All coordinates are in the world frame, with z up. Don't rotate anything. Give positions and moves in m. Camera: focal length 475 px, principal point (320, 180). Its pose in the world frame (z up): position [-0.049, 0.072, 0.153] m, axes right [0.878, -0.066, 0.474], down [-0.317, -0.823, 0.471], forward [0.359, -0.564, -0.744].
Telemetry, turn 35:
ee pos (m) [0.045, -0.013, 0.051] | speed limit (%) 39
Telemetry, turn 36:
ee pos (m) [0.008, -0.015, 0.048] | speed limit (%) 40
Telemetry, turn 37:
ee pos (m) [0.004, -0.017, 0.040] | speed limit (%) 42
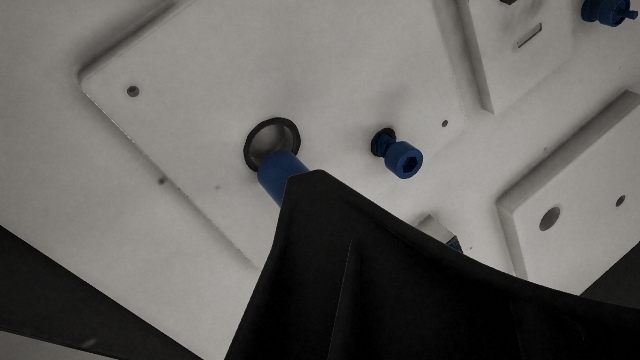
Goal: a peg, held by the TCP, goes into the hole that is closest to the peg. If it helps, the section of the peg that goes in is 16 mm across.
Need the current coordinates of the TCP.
[0.004, -0.017, 0.040]
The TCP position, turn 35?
[0.045, -0.013, 0.051]
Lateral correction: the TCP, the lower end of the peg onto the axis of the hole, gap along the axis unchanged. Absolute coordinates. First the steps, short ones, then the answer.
Now at [0.004, -0.017, 0.040]
Move by [0.001, 0.007, 0.000]
x: 0.004 + 0.001 = 0.005
y: -0.017 + 0.007 = -0.010
z: 0.040 + 0.000 = 0.040
Final answer: [0.005, -0.010, 0.040]
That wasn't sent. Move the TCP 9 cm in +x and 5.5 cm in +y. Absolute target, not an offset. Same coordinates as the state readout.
[0.094, 0.038, 0.040]
